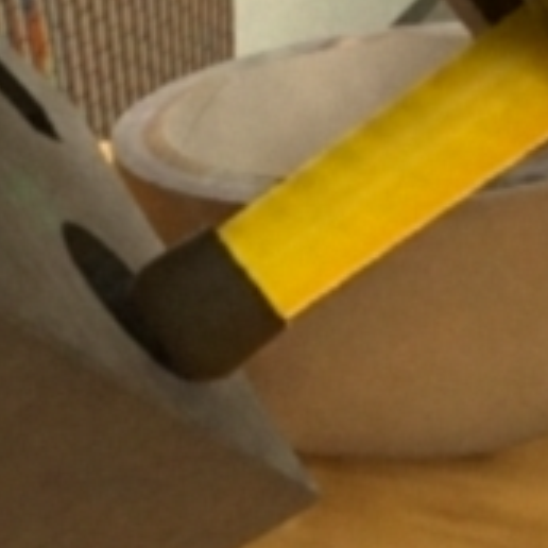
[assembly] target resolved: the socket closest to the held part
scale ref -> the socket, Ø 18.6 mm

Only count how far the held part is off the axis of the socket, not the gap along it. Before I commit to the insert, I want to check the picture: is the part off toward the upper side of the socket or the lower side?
It's off toward the lower side in the picture.

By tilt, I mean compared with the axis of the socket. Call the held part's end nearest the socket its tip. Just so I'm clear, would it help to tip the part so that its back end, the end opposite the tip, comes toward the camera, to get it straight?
Yes

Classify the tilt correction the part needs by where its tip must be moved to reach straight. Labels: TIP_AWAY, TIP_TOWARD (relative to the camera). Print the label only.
TIP_AWAY

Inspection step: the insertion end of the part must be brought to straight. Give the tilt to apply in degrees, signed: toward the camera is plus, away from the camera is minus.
-4°

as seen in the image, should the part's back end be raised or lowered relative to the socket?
it should be raised.

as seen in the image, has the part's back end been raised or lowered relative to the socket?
it's been lowered.
